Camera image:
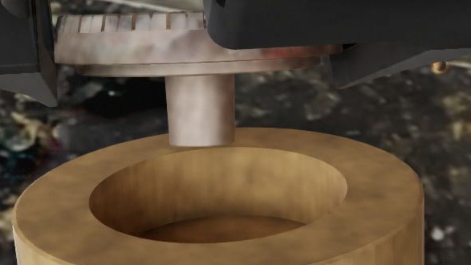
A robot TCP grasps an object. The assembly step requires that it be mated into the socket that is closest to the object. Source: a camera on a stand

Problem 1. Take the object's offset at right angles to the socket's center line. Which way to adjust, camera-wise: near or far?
Near.
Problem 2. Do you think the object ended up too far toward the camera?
No
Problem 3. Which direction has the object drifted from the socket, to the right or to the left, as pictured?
It has drifted to the left.
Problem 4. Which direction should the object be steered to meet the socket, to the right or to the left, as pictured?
It should be steered to the right.
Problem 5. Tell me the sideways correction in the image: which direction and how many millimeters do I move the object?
Right, 3.6 mm
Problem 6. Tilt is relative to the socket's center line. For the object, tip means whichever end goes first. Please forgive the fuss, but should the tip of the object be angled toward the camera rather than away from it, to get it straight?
No
